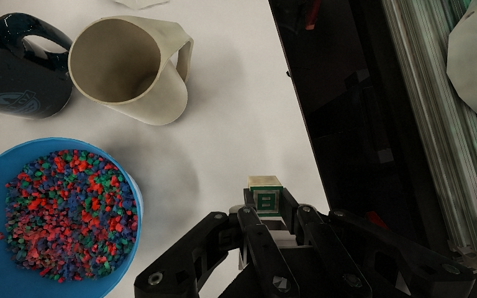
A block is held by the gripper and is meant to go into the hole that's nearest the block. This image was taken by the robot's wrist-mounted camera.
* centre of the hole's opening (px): (270, 224)
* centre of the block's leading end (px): (263, 208)
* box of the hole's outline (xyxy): [253, 219, 289, 230]
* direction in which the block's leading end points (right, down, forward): [0.00, 0.98, 0.20]
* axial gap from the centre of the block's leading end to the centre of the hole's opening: 17.2 mm
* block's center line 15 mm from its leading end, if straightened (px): (263, 192)
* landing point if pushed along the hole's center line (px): (262, 227)
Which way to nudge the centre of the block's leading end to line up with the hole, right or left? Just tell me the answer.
right
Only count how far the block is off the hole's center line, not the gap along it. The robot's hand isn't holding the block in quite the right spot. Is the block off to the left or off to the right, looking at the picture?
It's off to the left.
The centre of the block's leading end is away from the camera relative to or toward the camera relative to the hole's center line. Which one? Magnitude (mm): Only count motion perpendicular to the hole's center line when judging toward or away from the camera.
Can't tell exactly from this view: somewhere between 15.0 mm toward and 2.0 mm toward. A closer look or another angle would help.
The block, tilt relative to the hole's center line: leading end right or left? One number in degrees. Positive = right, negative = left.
-1
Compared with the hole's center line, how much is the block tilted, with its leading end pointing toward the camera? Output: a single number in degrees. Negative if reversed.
-15
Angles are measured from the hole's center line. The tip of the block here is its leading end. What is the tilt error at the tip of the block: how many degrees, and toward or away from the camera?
15° away from the camera
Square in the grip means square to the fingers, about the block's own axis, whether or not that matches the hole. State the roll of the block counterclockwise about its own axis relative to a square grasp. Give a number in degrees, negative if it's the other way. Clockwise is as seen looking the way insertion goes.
0
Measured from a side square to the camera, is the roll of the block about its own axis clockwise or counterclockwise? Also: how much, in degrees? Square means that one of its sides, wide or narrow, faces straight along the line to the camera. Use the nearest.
10° counterclockwise
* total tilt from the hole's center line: 15°
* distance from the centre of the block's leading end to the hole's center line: 11.5 mm
